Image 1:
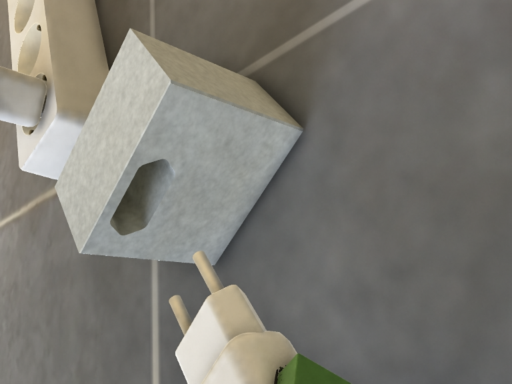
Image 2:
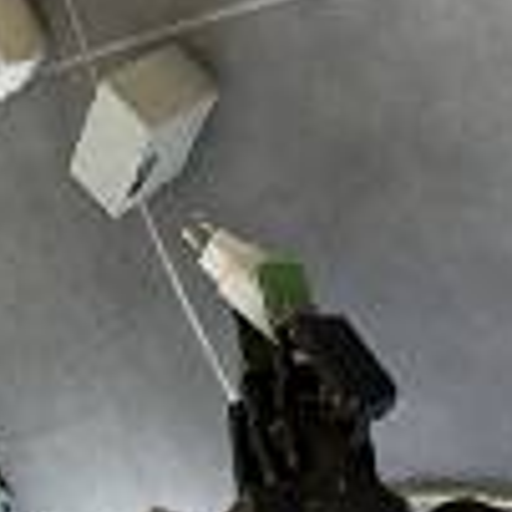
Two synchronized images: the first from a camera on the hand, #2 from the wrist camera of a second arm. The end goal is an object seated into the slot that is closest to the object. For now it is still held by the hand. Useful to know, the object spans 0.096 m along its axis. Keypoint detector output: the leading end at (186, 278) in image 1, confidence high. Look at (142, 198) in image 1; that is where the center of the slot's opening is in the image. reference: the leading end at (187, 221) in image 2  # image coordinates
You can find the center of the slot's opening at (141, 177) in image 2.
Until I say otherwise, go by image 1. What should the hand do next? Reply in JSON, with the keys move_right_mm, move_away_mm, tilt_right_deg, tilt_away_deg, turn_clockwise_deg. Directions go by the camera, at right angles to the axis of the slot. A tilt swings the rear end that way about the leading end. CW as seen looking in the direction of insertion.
{"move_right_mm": -0.2, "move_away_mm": -5.7, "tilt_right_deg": 1, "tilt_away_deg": 0, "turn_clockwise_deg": 0}
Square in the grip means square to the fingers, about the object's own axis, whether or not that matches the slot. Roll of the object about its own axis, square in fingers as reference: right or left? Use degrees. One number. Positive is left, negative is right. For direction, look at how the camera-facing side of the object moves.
6.0
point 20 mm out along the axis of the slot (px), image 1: (164, 238)
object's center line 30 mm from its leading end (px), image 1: (228, 361)
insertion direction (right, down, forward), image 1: [-0.47, -0.60, 0.65]
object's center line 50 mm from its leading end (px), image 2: (256, 288)
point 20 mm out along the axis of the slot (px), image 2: (167, 203)
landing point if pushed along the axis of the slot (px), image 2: (144, 178)
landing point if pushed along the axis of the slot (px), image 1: (149, 209)
